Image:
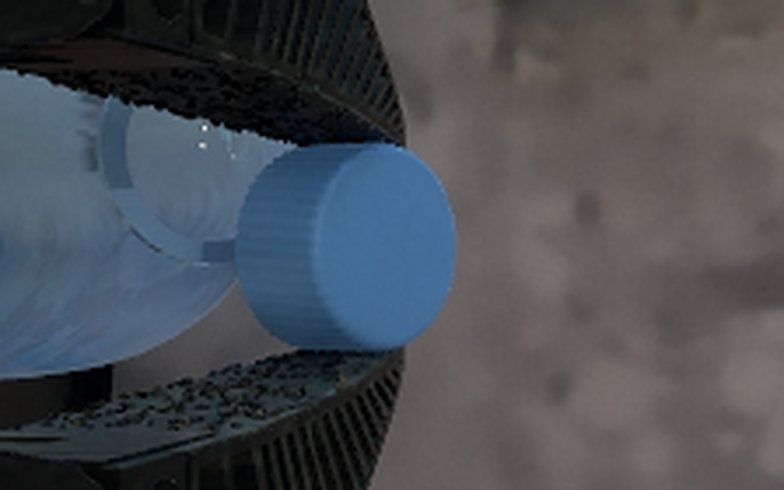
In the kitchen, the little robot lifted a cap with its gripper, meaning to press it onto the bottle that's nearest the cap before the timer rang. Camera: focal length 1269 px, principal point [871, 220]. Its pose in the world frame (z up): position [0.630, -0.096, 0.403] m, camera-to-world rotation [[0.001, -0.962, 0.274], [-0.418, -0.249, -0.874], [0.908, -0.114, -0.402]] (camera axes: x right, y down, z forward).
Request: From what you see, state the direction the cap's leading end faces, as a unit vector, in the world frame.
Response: [0.08, 0.09, -0.99]

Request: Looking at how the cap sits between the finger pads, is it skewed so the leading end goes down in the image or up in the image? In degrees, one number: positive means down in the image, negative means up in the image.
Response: 0

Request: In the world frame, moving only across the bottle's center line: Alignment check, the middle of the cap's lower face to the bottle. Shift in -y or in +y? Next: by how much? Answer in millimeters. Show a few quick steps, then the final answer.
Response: Move down in the image ≈ -15.9 mm, along [-0.92, -0.39, 0.00]
Move away from the camera ≈ -3.0 mm, along [0.39, -0.92, 0.00]
y: -15.9 × -0.39 + -3.0 × -0.92 = 9.0 mm
Answer: 9.0 mm +y

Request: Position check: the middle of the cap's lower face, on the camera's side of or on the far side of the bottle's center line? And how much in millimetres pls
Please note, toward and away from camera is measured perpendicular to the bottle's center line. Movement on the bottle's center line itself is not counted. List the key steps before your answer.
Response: Leading end at [317, 247], bottle at [252, 148]
Gap along the axis ≈ 5.3 mm
Pushed straight on, it lands at [291, 251]
Its miss has a component of 16.6 px away from the camera
Scale that way ≈ 5.55 px/mm
Offset = 16.6 / 5.55 = 3.0 mm
Answer: 3.0 mm to the far side

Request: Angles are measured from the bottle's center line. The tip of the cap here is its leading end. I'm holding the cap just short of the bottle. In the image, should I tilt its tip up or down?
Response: Down

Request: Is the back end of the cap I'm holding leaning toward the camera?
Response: No.

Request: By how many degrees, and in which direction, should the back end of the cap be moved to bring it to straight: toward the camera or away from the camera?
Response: 3°, toward the camera

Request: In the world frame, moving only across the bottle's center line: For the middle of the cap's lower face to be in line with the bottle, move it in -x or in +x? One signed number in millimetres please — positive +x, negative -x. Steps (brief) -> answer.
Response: Move down in the image ≈ -15.9 mm, along [-0.92, -0.39, 0.00]
Move away from the camera ≈ -3.0 mm, along [0.39, -0.92, 0.00]
x: -15.9 × -0.92 + -3.0 × 0.39 = 13.5 mm
Answer: 13.5

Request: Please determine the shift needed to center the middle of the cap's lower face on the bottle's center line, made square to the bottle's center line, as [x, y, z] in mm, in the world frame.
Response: [13.5, 9.0, 0.0]
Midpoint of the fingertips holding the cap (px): [367, 247]
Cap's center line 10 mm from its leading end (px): [371, 246]
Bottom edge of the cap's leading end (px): [329, 347]
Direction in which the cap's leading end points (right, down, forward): [-0.94, 0.02, 0.34]
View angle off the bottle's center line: 41 deg
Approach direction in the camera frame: [-0.91, 0.11, 0.40]
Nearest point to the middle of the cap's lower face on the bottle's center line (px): [278, 143]
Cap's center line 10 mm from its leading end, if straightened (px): [367, 240]
